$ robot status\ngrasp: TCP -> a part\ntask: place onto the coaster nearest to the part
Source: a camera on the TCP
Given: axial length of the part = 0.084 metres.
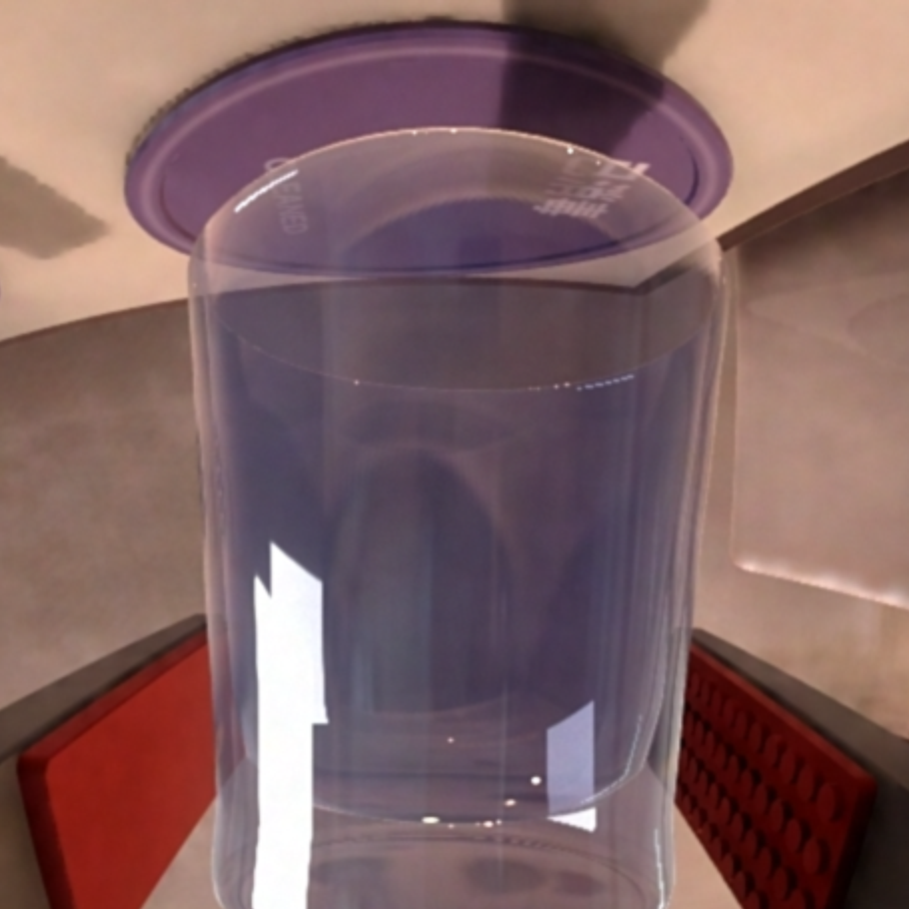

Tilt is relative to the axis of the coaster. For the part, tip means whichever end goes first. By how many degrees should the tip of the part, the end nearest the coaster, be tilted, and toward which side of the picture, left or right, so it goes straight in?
4° to the left
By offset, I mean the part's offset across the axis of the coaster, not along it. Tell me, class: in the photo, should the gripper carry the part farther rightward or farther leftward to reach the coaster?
It should carry it farther leftward.
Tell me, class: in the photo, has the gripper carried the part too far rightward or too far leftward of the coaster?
It has carried it too far rightward.
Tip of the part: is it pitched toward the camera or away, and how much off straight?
Away, 14°
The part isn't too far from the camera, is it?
No, it isn't.
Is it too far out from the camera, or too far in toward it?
Too far in toward the camera, 4.0 mm.
